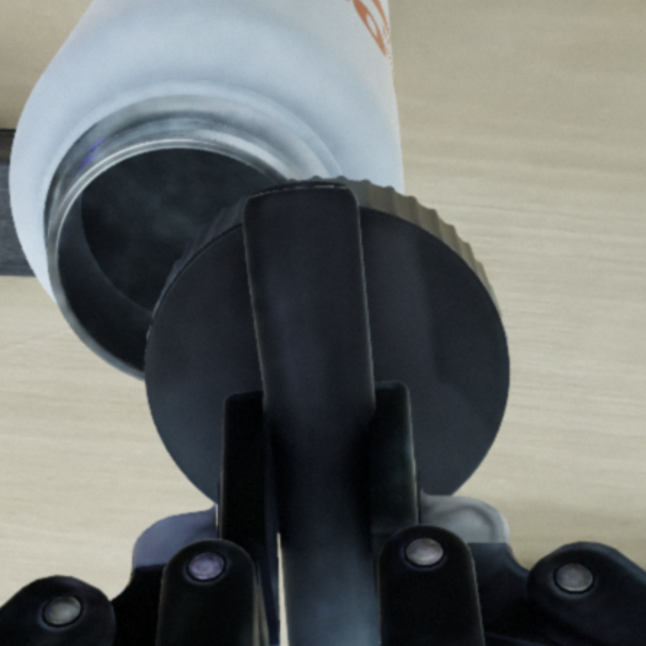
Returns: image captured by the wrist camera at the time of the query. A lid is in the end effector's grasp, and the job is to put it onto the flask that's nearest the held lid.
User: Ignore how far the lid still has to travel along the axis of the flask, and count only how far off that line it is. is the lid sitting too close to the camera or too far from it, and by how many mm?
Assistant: too far from the camera, 6.6 mm

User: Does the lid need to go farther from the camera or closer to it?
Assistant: Closer to the camera, by 6.6 mm.

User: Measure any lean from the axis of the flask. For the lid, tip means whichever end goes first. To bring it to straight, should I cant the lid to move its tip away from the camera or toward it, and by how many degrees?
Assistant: Tip toward the camera, 8°

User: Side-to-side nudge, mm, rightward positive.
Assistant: -30.0 mm

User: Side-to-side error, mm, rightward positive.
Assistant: 30.0 mm
